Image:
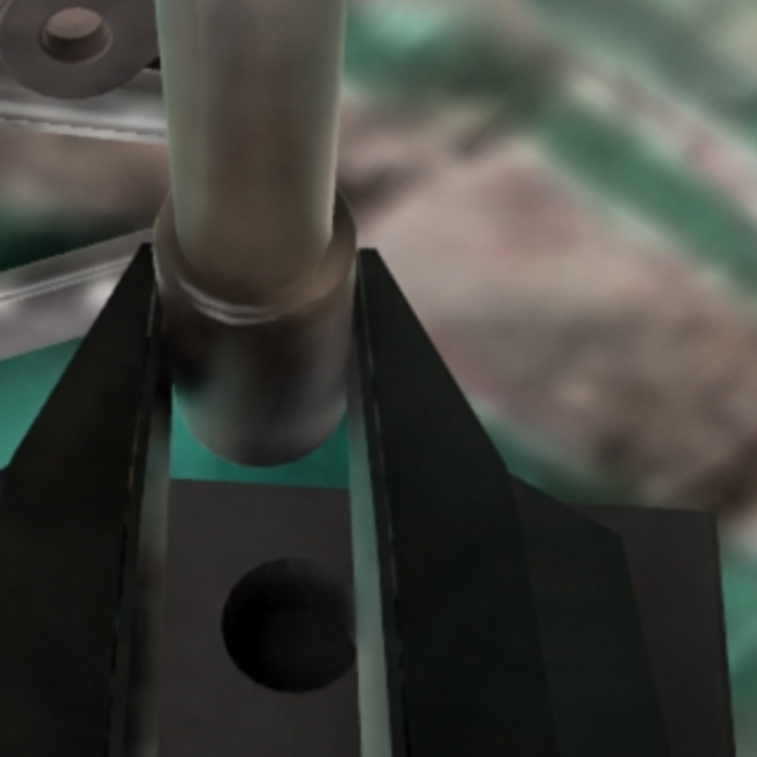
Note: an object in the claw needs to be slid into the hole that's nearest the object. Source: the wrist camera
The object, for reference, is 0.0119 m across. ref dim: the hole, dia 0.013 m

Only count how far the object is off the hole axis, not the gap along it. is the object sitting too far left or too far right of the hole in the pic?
too far left
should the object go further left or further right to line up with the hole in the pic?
further right
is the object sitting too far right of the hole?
no
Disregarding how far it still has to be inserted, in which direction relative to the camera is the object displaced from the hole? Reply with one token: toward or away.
toward
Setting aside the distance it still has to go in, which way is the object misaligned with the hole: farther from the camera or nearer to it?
Nearer
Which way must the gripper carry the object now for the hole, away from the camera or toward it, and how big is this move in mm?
Away from the camera, 2.4 mm.
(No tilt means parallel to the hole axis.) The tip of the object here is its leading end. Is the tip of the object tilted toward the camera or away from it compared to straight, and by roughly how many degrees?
Away from the camera, 6°
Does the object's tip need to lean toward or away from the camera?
It needs to lean toward the camera.
